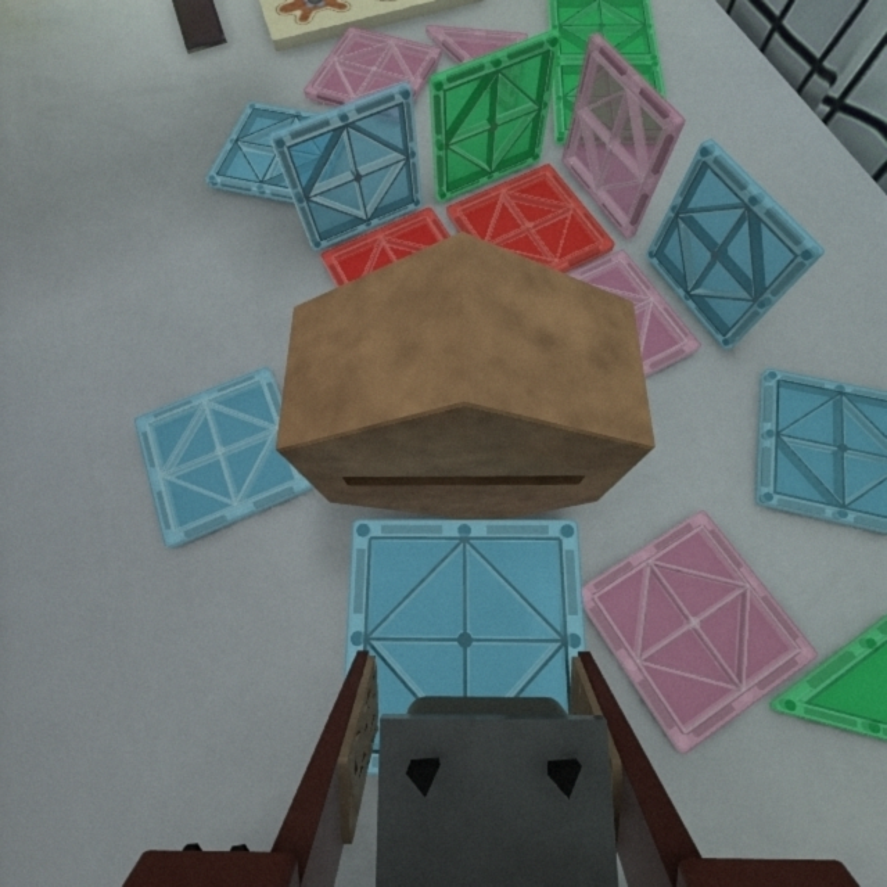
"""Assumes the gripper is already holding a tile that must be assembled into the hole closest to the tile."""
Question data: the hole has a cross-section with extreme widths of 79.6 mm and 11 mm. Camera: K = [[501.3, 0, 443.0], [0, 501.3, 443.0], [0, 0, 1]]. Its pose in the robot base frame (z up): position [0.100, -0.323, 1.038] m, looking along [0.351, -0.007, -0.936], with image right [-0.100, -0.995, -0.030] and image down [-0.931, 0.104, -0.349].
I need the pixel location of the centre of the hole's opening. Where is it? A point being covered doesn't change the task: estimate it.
[462, 480]
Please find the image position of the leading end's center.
[464, 520]
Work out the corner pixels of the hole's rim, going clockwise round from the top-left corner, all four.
[341, 476], [586, 475], [578, 484], [348, 485]
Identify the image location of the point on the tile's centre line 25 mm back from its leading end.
[464, 598]
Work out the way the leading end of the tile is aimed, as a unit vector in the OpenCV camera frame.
[0.01, -0.96, 0.27]
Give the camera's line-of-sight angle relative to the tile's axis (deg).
83
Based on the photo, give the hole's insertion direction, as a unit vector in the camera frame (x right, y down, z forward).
[0.00, -0.94, 0.35]
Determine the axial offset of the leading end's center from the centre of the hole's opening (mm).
12.3
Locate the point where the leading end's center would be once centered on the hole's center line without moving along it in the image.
[463, 517]
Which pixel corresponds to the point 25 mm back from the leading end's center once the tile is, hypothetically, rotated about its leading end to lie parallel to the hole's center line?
[465, 598]
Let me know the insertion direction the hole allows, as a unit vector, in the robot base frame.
[0.99, -0.10, 0.00]
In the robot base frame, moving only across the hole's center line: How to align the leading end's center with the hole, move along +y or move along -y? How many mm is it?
0.5 mm +y
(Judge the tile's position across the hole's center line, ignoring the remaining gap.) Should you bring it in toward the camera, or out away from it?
In toward the camera
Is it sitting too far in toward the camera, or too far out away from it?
Too far out away from it
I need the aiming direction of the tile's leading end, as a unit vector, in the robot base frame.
[0.99, -0.11, 0.08]
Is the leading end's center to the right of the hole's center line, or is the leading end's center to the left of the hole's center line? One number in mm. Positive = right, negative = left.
0.4
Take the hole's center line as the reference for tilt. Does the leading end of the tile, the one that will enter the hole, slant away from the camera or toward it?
toward
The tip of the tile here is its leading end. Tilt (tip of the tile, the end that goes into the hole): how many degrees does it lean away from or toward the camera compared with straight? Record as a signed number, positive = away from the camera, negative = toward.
-5°
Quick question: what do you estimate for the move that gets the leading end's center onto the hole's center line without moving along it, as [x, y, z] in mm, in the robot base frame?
[0.1, 0.5, 5.2]
